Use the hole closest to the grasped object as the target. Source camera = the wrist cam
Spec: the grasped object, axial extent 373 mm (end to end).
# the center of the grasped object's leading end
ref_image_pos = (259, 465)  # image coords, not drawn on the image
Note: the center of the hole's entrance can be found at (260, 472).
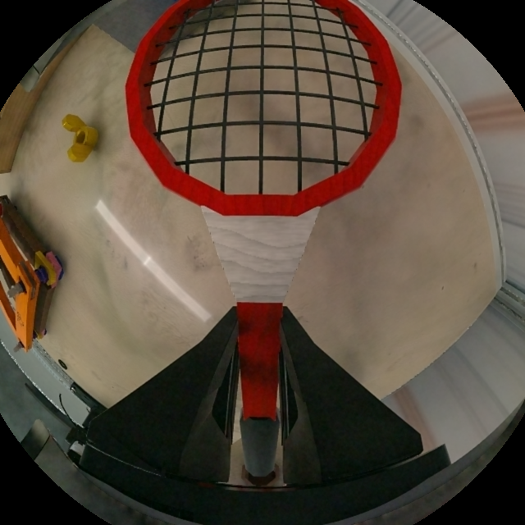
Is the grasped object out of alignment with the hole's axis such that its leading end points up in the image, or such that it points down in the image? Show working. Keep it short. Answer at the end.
Leading end at (259, 465)
50 mm back along its center line: (259, 441)
If it were straight, that would be at (255, 449)
The difference has a component of 8.2 px up in the image
At about 1.18 px/mm, that's 8.2 / 1.18 = 6.9 mm
Its rear end leans asin(6.9 / 50) = 8° that way, so its leading end points down in the image
Answer: down

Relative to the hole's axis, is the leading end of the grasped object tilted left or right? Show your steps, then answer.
Leading end at (259, 465)
50 mm back along its center line: (259, 441)
If it were straight, that would be at (255, 449)
The difference has a component of 4.3 px right
At about 1.43 px/mm, that's 4.3 / 1.43 = 3.0 mm
Its rear end leans asin(3.0 / 50) = 3° that way, so its leading end points left
Answer: left

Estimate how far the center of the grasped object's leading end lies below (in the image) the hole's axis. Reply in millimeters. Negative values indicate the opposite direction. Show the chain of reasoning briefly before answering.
Leading end at (259, 465), hole at (260, 472)
Gap along the axis ≈ 5.5 mm
Pushed straight in, it lands at (260, 466)
Its miss has a component of 6.1 px up in the image
Scale that way ≈ 0.93 px/mm
Offset = 6.1 / 0.93 = 6.6 mm
Answer: -6.6
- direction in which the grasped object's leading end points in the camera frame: [-0.01, 0.98, 0.21]
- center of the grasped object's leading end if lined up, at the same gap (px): (259, 471)
